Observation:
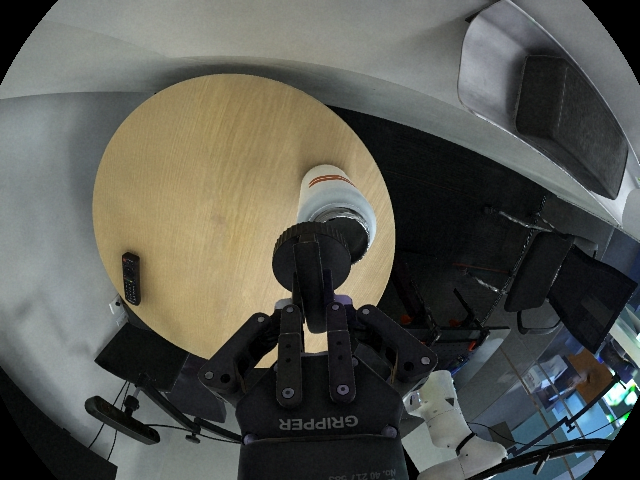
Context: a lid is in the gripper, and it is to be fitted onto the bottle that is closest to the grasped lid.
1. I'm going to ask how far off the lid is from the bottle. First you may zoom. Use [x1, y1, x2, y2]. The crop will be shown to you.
[190, 170, 410, 390]
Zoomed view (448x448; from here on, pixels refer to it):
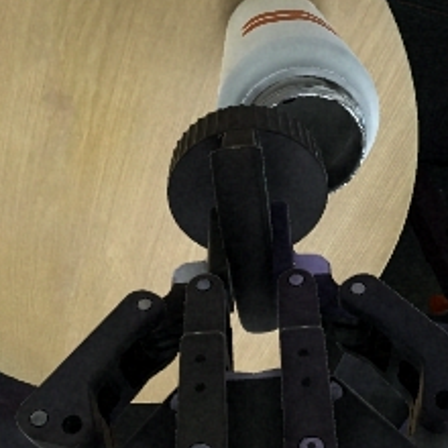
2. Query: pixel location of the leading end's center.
x=246, y=172
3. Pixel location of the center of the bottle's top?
x=307, y=149
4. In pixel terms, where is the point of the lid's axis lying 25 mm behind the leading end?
x=248, y=206
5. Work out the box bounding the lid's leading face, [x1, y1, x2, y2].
[171, 103, 322, 229]
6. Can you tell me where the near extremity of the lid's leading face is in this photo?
x=233, y=104
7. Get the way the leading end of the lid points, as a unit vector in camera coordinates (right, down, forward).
[-0.06, -0.52, 0.86]
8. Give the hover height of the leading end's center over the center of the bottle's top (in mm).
15.0
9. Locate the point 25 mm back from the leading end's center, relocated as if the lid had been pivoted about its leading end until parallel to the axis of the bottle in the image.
x=247, y=201
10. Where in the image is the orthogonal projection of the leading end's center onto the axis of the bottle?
x=311, y=164
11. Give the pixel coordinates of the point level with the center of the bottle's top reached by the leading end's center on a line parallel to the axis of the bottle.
x=246, y=156
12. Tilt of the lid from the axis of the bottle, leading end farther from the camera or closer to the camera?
Closer
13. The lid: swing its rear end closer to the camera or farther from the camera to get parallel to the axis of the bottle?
Closer
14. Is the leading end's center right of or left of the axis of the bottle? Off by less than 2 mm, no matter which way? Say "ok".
Left
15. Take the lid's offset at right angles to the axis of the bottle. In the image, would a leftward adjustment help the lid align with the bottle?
No
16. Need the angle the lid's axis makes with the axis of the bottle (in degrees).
6
